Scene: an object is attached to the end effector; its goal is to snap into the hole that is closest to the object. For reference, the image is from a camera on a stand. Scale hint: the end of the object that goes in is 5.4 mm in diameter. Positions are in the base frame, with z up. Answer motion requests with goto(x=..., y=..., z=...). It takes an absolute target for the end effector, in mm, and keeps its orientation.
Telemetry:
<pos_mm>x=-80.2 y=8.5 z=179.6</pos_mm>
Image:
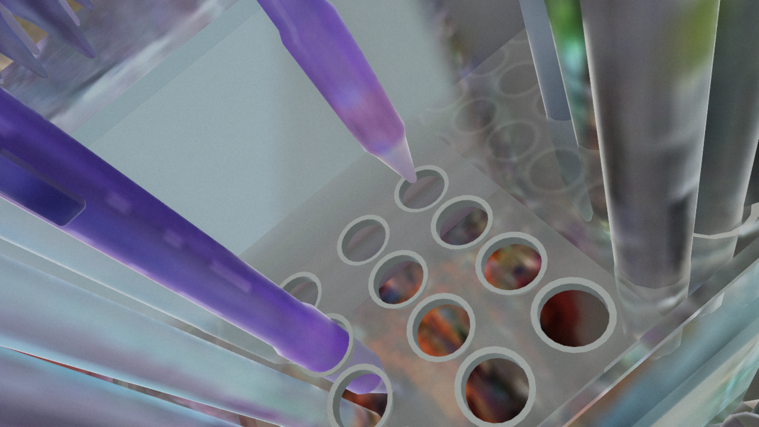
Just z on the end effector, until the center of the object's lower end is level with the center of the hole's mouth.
goto(x=-80.2, y=8.5, z=178.5)
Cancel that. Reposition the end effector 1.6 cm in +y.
goto(x=-80.2, y=24.5, z=179.6)
